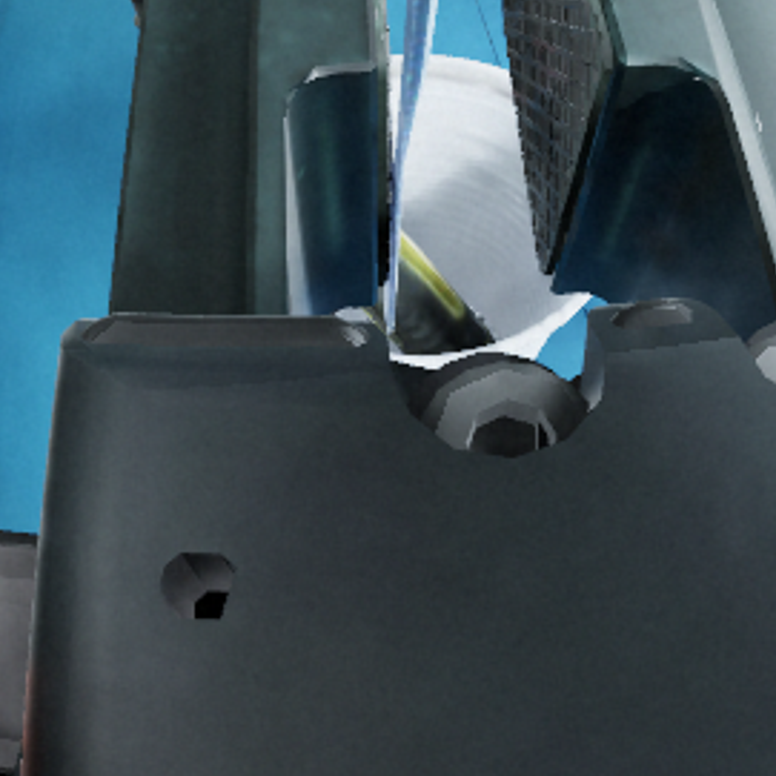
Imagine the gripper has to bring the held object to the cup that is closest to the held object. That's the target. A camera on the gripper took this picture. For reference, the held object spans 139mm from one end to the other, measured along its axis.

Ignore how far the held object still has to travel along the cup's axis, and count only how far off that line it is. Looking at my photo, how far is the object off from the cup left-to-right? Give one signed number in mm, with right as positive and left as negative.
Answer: -3.6 mm

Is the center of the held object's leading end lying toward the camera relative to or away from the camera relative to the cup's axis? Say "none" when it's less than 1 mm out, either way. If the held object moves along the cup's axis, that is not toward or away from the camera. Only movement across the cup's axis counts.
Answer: Toward

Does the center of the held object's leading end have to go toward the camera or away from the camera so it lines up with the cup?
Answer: Away

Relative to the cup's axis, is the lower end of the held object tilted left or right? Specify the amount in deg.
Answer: 0°

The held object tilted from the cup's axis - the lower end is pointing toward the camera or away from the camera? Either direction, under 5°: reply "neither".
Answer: neither

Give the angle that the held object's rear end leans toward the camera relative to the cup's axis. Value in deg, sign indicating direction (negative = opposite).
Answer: -1

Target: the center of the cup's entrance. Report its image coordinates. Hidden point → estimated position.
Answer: [417, 190]

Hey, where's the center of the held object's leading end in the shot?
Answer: [390, 313]

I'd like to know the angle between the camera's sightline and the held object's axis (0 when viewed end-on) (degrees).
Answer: 34°

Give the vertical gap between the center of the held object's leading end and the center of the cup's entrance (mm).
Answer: 1.6 mm

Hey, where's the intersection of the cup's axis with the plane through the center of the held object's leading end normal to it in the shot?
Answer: [418, 184]

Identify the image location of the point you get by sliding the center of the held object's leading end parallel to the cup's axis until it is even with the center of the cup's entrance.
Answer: [390, 319]
